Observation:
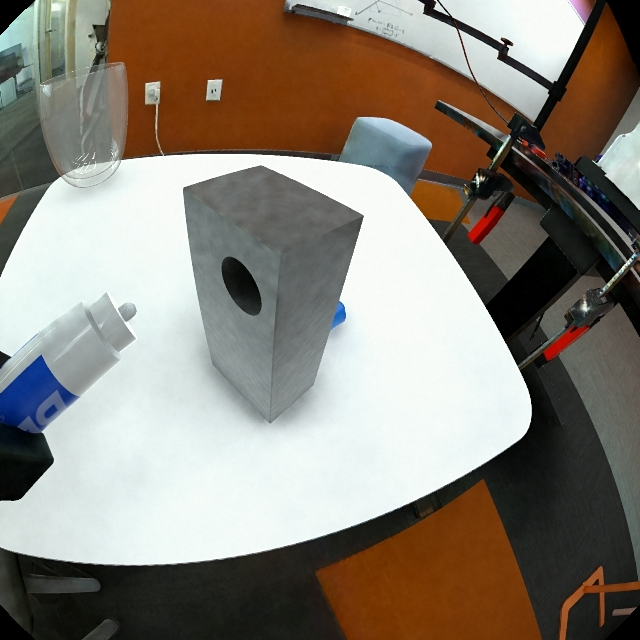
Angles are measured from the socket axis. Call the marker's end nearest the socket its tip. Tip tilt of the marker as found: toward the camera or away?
As found, the tip is tilted 8° toward the camera.
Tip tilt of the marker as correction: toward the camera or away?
As correction, the tip should be tilted 8° away from the camera.
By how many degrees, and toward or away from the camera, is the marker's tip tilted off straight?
8 degrees, toward the camera.
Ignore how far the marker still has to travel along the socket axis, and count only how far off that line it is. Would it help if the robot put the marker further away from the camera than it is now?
Yes
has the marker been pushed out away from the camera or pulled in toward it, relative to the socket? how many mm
pulled in toward the camera, 7.5 mm
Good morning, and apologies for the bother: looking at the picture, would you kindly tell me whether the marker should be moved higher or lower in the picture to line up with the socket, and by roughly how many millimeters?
Lower, by 8.9 mm
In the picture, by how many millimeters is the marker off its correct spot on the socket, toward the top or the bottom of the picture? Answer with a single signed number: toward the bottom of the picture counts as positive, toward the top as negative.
-8.9 mm
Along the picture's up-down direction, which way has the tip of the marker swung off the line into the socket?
Upward
